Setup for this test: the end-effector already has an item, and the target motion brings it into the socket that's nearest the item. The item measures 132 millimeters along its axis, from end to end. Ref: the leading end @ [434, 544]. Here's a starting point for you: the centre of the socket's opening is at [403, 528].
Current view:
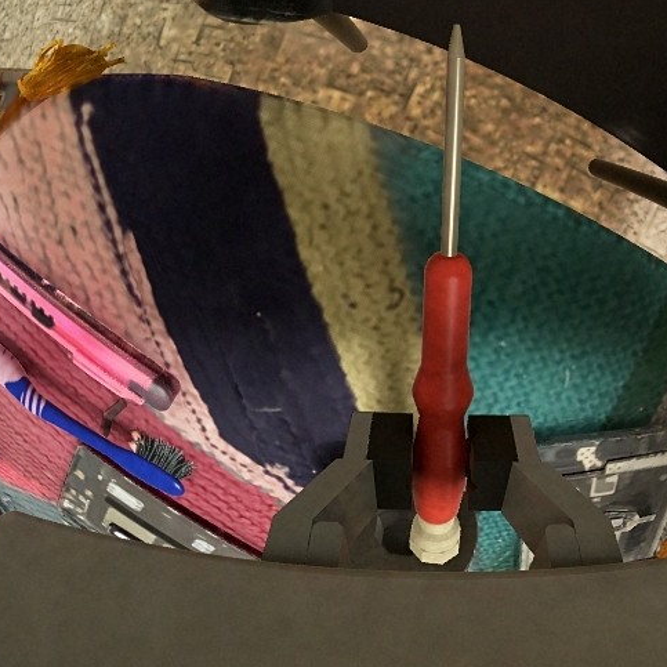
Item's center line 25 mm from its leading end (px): [437, 493]
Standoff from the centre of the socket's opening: 0.0049 m
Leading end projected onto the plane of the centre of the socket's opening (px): [434, 547]
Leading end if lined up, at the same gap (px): [402, 524]
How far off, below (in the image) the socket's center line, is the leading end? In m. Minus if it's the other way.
0.0063
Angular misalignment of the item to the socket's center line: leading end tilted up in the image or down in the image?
Down
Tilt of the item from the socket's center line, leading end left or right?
Left
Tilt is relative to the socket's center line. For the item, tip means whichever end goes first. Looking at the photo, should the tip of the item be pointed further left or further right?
It should be pointed further right.
